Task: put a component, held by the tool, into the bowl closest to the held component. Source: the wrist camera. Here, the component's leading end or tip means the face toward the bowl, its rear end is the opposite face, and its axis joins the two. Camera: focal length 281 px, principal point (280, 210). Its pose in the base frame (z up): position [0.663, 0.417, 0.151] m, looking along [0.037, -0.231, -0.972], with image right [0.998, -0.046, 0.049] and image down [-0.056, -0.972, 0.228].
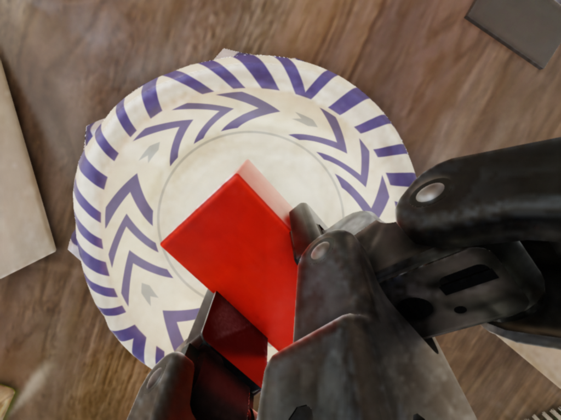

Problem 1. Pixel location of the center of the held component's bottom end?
(274, 242)
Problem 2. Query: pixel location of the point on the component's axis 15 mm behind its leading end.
(274, 261)
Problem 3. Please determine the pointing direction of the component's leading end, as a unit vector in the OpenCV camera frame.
[-0.03, -0.29, 0.96]
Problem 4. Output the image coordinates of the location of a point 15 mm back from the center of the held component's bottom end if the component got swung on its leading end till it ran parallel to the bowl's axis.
(275, 258)
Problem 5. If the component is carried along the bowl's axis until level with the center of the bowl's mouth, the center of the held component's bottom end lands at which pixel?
(273, 234)
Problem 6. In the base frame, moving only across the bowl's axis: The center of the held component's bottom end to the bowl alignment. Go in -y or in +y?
-y
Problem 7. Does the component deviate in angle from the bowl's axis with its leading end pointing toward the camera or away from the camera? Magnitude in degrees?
4 degrees toward
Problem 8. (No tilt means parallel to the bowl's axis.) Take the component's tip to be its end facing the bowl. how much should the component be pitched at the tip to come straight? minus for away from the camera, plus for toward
-4°
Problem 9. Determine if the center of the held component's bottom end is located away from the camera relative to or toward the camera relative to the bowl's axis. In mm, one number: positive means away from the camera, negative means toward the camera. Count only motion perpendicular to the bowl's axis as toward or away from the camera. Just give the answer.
-6.5
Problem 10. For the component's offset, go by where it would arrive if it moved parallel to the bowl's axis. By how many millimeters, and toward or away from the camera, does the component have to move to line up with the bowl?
6.5 mm away from the camera.
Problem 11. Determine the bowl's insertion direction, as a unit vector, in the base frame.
[0.00, 0.00, -1.00]
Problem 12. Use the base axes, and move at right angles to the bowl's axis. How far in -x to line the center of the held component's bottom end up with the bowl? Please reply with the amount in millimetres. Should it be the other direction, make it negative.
8.7
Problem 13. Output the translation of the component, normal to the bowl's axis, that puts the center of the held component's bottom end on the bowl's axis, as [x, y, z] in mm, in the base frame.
[-8.7, -5.7, 0.0]
